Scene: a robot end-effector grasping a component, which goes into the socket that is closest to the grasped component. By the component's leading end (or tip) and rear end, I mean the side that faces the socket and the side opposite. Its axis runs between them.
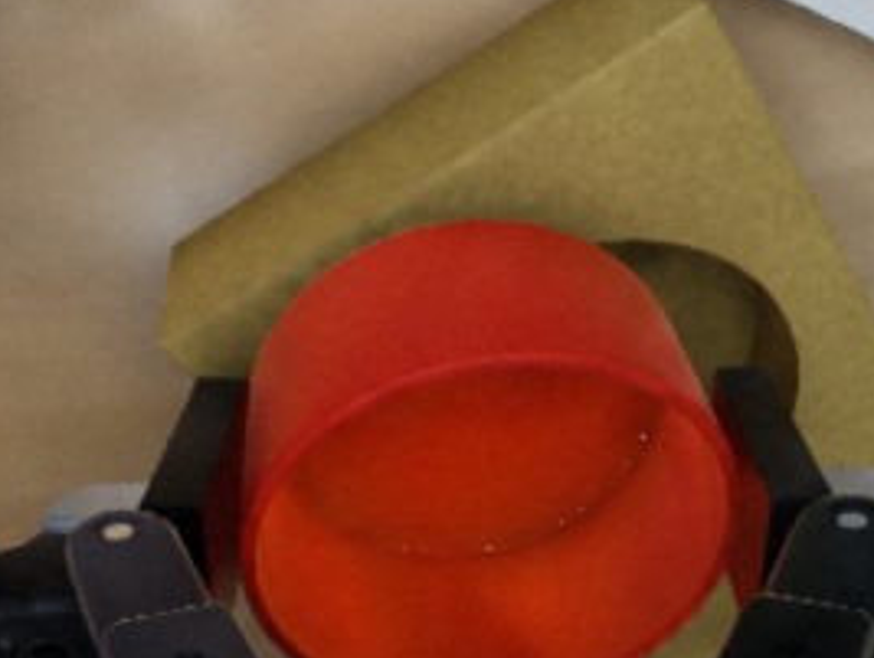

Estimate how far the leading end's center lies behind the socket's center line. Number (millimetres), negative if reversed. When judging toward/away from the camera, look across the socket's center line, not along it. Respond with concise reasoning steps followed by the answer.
Leading end at (464, 396), socket at (600, 422)
Gap along the axis ≈ 2.0 mm
Pushed straight in, it lands at (462, 388)
Its miss has a component of 71.5 px toward the viewer
Scale that way ≈ 5.18 px/mm
Offset = 71.5 / 5.18 = 13.8 mm
=> -13.8
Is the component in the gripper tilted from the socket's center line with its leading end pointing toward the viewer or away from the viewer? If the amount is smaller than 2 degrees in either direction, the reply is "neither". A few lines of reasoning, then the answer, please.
Leading end at (464, 396)
30 mm back along its center line: (494, 541)
If it were straight, that would be at (495, 541)
The difference has a component of 0.5 px away from the viewer
At about 5.59 px/mm, that's 0.5 / 5.59 = 0.1 mm
Its rear end leans asin(0.1 / 30) = 0° that way
=> neither
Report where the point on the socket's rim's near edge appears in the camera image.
(557, 251)
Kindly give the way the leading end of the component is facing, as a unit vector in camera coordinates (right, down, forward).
[-0.07, -0.40, 0.91]
